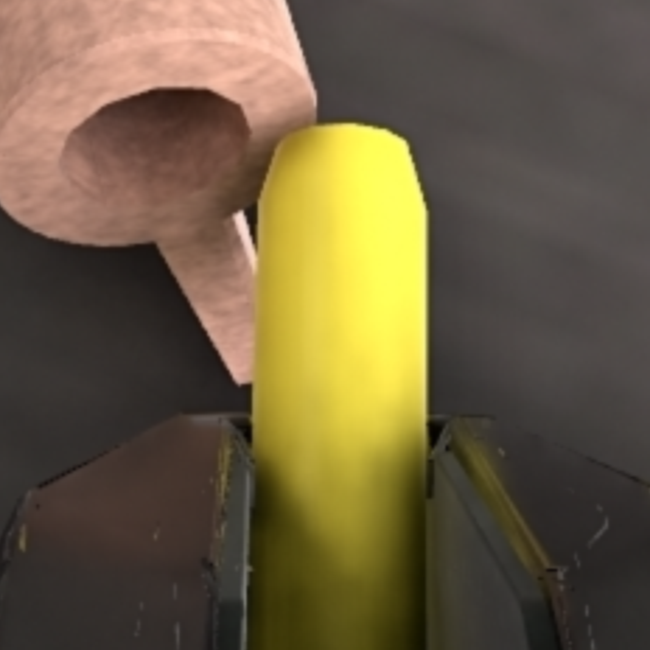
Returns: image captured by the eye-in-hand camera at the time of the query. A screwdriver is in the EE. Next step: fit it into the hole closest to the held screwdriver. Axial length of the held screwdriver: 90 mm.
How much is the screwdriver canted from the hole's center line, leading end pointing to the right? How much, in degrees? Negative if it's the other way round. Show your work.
Leading end at (343, 150)
20 mm back along its center line: (337, 544)
If it were straight, that would be at (458, 499)
The difference has a component of 127.2 px to the left
At about 21.76 px/mm, that's 127.2 / 21.76 = 5.8 mm
Its tail end leans asin(5.8 / 20) = 17° that way, so its leading end points to the right
Final answer: 17
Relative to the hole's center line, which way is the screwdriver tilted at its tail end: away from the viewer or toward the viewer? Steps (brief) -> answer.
If it were straight, the screwdriver would be seen about 56° from end-on
It's seen about 67° from end-on
Its tail end leans 67 - 56 = 11° away from the viewer, so its leading end points toward the viewer
Final answer: Away
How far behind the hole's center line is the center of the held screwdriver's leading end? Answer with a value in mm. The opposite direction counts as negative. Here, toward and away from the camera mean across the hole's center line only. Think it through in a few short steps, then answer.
Leading end at (343, 150), hole at (155, 148)
Gap along the axis ≈ 1.3 mm
Pushed straight in, it lands at (336, 129)
Its miss has a component of 32.8 px away from the viewer
Scale that way ≈ 11.58 px/mm
Offset = 32.8 / 11.58 = 2.8 mm
Final answer: 2.8
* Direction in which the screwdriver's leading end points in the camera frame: [0.00, -0.94, 0.34]
